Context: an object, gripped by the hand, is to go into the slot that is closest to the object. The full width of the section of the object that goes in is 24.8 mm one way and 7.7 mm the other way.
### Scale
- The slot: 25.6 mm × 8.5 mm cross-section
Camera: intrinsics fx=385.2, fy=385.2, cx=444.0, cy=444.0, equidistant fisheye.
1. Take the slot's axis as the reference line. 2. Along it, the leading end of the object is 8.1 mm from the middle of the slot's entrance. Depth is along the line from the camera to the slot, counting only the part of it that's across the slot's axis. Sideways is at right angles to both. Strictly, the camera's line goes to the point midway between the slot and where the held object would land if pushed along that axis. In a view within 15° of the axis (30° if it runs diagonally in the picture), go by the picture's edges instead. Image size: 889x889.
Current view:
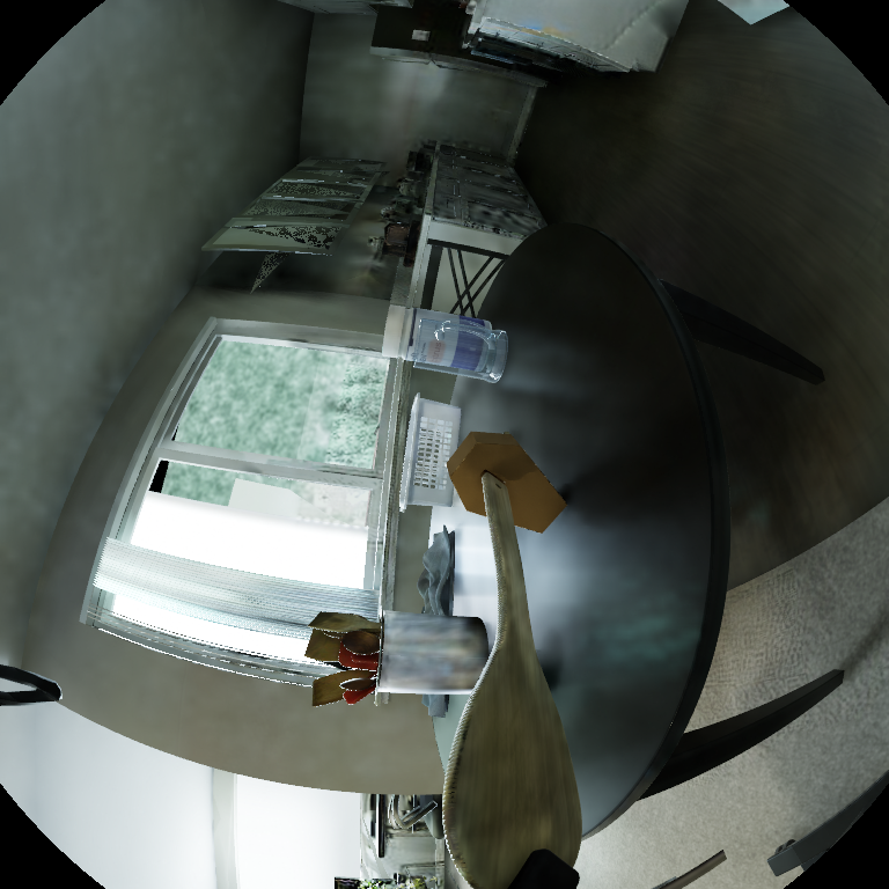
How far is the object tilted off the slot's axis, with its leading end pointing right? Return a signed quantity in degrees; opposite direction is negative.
8.0

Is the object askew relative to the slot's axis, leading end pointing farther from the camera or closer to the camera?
Farther

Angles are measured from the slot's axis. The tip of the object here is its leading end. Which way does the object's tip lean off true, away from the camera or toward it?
Away

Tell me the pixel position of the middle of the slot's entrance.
x=492, y=479

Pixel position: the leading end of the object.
x=494, y=481

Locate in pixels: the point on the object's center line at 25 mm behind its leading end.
x=495, y=493

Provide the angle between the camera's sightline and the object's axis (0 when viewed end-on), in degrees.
23.7

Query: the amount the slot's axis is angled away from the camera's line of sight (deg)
29.6

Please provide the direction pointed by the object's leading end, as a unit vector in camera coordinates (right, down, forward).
[0.07, -0.31, 0.95]

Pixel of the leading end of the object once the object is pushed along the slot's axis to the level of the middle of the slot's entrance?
x=492, y=477
